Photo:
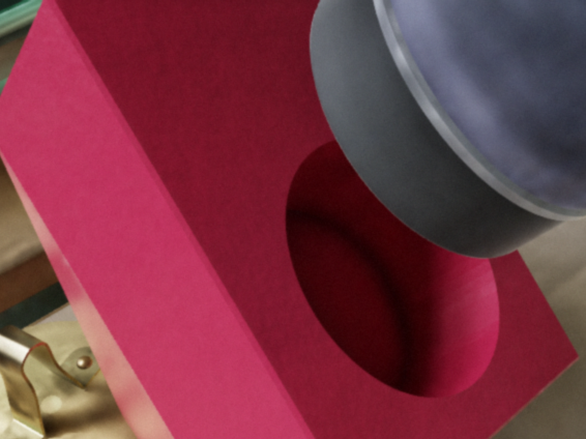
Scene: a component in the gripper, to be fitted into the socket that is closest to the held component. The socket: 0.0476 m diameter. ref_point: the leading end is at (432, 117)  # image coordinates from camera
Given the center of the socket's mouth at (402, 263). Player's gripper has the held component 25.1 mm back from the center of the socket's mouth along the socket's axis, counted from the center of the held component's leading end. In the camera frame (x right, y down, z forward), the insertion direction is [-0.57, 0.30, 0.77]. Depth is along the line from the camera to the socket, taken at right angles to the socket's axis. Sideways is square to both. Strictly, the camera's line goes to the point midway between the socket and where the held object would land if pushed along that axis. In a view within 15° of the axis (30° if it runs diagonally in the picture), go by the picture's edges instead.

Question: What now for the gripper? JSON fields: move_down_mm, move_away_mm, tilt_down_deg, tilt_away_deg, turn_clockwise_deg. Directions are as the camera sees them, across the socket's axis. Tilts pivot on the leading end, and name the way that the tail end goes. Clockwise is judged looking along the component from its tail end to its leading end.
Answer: {"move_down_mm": 15.0, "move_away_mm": 8.2, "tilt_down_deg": -1, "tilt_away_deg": -1, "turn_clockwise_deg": 0}

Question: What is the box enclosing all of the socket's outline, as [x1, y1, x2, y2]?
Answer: [286, 137, 499, 397]

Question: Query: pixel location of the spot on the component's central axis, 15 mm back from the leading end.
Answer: (519, 46)

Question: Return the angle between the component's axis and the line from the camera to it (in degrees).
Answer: 59°

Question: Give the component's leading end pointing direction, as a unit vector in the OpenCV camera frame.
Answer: [-0.58, 0.30, 0.76]

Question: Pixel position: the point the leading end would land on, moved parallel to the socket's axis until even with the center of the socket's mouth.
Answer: (324, 207)
